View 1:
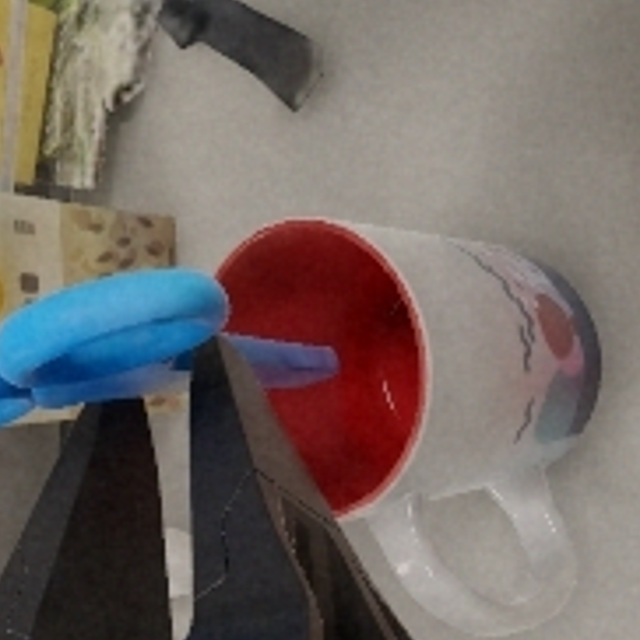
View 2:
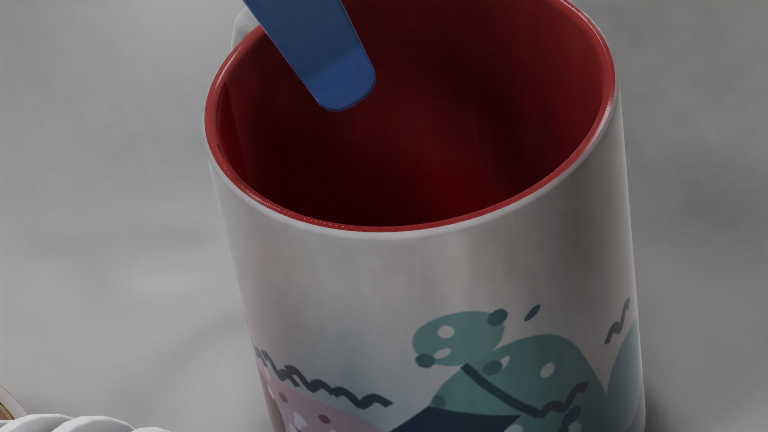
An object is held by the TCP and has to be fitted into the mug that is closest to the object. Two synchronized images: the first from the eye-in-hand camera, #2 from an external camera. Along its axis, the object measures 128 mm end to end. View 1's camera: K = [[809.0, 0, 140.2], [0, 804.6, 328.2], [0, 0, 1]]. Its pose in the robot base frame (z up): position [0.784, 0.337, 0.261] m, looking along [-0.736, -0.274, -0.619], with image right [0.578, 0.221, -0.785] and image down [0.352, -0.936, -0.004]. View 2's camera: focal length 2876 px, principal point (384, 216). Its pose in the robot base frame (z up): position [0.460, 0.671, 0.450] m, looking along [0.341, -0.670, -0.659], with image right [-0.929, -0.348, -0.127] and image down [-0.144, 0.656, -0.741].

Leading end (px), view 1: (321, 367)
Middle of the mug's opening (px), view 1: (291, 370)
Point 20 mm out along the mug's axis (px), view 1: (238, 372)
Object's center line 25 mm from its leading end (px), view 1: (279, 367)
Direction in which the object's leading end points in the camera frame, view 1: [0.57, 0.05, 0.82]
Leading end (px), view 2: (353, 98)
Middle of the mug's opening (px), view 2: (408, 92)
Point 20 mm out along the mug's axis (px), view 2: (395, 11)
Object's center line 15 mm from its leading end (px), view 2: (321, 45)
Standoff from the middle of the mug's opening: 0.7 mm
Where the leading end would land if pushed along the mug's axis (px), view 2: (353, 101)
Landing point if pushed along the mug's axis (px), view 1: (323, 367)
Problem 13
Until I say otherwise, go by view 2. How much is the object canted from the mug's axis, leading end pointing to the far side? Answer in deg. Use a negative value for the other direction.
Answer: 0.7
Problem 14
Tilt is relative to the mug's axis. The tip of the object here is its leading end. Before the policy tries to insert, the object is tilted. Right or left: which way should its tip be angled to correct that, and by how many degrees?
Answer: Left, 16.8 degrees
